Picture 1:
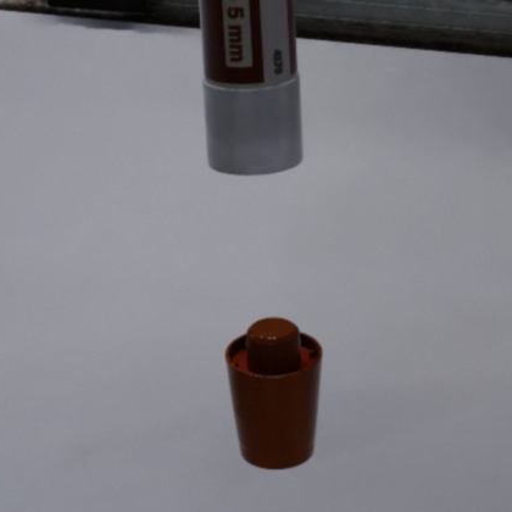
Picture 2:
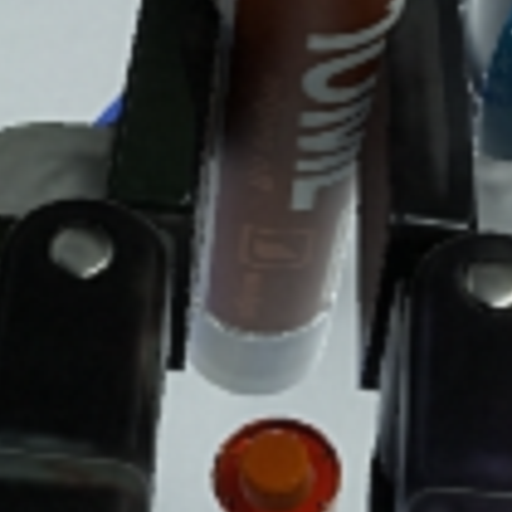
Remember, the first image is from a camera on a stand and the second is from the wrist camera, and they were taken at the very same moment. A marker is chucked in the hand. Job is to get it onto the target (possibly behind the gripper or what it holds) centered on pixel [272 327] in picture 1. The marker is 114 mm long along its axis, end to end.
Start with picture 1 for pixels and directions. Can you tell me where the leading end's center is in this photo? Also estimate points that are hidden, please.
(255, 161)
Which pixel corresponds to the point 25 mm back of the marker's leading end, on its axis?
(248, 31)
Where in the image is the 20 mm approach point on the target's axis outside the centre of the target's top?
(269, 236)
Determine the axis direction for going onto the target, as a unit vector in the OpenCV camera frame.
[0.04, 0.86, 0.50]
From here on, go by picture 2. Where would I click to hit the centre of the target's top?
(273, 459)
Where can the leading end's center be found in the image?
(253, 332)
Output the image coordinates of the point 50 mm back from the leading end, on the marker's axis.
(288, 109)
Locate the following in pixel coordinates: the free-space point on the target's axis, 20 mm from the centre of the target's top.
(262, 402)
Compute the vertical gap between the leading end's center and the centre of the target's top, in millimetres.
36.1 mm
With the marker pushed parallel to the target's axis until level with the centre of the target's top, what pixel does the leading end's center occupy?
(274, 446)
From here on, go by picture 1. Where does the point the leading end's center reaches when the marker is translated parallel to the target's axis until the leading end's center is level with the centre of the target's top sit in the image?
(262, 329)
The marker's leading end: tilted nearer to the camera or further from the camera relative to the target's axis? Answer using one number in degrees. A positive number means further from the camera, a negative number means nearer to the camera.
-9
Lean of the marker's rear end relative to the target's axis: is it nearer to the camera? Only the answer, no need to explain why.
No
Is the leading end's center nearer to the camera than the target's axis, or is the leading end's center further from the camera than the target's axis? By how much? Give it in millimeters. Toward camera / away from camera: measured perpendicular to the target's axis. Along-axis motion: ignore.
Nearer, 0.4 mm
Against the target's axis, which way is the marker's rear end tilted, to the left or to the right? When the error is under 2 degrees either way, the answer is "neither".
neither
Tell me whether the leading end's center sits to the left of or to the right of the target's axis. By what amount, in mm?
Left, 2.1 mm
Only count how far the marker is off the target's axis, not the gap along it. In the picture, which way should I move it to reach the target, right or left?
right
